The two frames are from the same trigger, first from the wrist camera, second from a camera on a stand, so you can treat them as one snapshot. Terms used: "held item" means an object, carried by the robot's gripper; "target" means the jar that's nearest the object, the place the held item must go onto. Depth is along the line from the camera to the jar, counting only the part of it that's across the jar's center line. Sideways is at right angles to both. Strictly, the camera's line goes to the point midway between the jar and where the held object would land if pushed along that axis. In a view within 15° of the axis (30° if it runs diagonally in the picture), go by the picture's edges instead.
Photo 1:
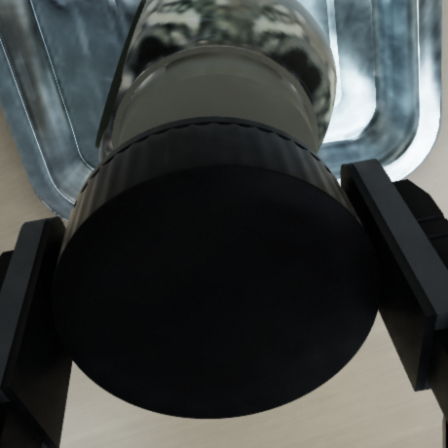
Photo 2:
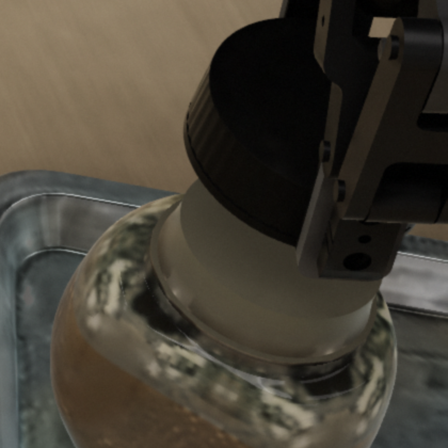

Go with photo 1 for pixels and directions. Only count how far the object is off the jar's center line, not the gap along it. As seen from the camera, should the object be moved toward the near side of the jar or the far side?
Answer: near

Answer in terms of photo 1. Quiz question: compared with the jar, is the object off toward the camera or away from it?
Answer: Away from it

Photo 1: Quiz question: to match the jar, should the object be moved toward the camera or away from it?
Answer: Toward it

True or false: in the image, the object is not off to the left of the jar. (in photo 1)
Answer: False

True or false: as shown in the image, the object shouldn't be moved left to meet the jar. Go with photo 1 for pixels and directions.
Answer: True

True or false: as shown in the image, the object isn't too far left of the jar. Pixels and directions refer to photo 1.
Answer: False

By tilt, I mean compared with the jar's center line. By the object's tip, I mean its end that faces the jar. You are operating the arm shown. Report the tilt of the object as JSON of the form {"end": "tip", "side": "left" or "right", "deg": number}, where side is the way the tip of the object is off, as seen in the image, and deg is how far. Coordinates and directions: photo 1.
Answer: {"end": "tip", "side": "left", "deg": 3}
